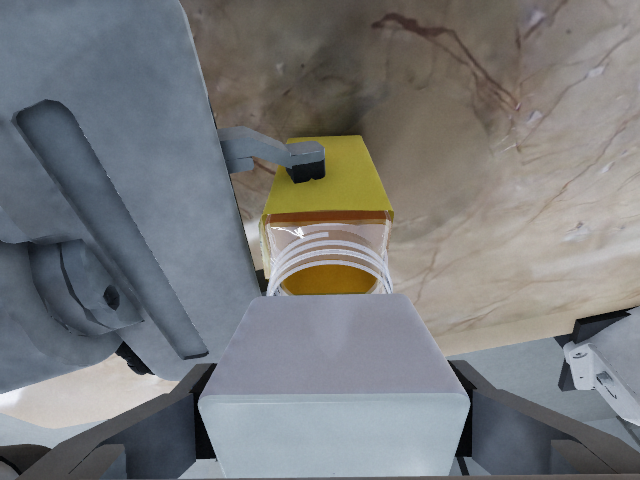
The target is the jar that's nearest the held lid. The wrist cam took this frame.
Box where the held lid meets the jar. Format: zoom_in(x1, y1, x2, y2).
zoom_in(110, 130, 460, 480)
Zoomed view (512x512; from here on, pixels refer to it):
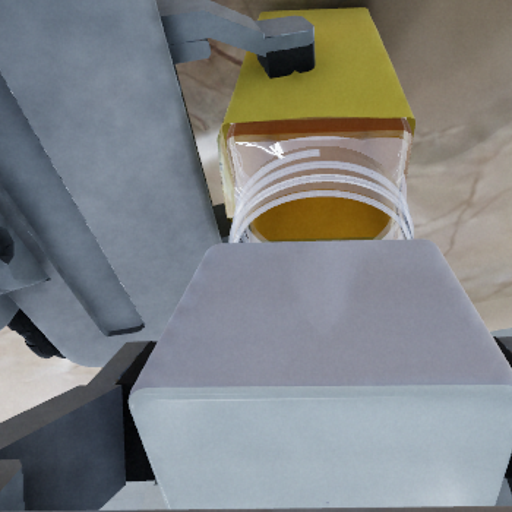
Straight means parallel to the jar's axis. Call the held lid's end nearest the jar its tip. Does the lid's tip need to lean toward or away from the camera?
It needs to lean toward the camera.
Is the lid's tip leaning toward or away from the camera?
It's leaning away from the camera.
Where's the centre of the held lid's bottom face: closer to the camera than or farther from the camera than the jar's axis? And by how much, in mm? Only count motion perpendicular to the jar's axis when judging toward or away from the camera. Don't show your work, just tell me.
6 mm farther
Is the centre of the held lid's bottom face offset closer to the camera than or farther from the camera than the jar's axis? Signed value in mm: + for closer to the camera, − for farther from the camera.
-6
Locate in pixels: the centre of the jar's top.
(322, 259)
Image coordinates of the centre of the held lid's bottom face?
(323, 326)
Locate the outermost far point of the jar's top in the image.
(324, 310)
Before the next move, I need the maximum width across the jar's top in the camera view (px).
183
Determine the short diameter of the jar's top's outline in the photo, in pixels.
117
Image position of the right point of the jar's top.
(414, 256)
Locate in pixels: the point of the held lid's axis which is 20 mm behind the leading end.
(325, 409)
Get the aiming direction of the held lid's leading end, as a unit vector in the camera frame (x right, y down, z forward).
[0.02, -0.42, 0.91]
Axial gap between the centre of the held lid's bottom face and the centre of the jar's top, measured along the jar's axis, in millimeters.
15 mm
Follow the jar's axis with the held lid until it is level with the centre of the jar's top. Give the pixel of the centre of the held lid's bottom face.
(321, 274)
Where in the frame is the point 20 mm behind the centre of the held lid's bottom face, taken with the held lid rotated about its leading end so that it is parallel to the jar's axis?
(326, 420)
